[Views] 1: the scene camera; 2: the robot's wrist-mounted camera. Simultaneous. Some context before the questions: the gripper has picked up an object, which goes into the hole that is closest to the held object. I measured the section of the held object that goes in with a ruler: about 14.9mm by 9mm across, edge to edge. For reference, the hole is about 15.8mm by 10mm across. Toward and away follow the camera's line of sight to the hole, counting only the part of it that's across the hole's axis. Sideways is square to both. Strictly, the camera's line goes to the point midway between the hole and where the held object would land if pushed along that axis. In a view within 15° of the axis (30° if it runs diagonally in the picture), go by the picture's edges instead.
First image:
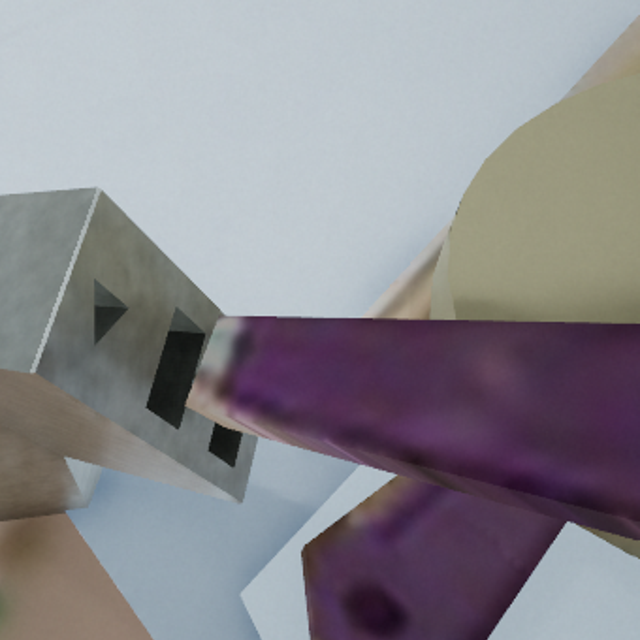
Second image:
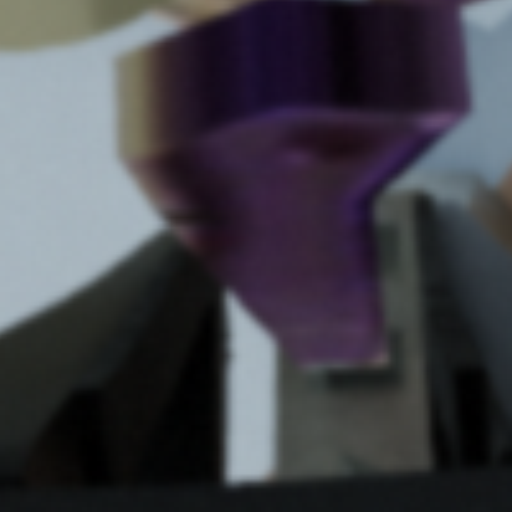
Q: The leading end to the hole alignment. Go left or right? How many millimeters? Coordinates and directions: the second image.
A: 0.3 mm right
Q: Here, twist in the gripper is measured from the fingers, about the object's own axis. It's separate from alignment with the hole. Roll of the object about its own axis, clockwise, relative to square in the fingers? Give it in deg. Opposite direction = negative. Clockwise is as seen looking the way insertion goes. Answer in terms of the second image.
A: -1
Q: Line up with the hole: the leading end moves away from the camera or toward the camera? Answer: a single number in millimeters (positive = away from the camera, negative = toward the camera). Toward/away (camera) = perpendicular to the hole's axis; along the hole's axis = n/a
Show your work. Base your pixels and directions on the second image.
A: The second image: leading end at (343,340), hole at (354,360)
The first image: leading end at (219,371), hole at (177,368)
Let g be the gap along the axis, d the offset away from the second image's camera, and s the offset to the right in the second image
s ≈ -0.3 mm
In the second image it looks 3.7 mm out along the axis: 0.38 g + 0.92 d = 3.7
In the first image it looks 5.9 mm out along the axis: 0.85 g + 0.52 d + 0.03 s = 5.9
Solving: g = 6.0 mm, d = 1.5 mm
So: -1.5
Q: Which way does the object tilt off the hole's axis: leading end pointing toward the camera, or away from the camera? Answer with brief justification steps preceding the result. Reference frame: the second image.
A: If it were straight, the object would be seen about 23° from end-on
It's seen about 11° from end-on
Its tail end leans 23 - 11 = 12° toward the camera, so its leading end points away from the camera
So: away
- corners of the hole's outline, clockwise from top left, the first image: (176,305), (205,333), (179,430), (145,407)
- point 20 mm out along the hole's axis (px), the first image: (312,386)
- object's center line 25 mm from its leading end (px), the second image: (330,311)
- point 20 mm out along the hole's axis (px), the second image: (334,315)
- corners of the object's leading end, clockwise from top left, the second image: (299,316), (384,309), (388,364), (302,371)
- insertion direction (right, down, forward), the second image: [0.21, 0.58, 0.79]
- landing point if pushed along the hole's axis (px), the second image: (349,353)
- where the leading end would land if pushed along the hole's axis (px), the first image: (183,366)
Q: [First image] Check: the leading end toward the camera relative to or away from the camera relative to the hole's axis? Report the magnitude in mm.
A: 1.5 mm away
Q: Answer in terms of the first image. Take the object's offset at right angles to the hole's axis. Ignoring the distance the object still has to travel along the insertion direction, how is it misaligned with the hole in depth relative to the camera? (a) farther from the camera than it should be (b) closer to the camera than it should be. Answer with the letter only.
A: a
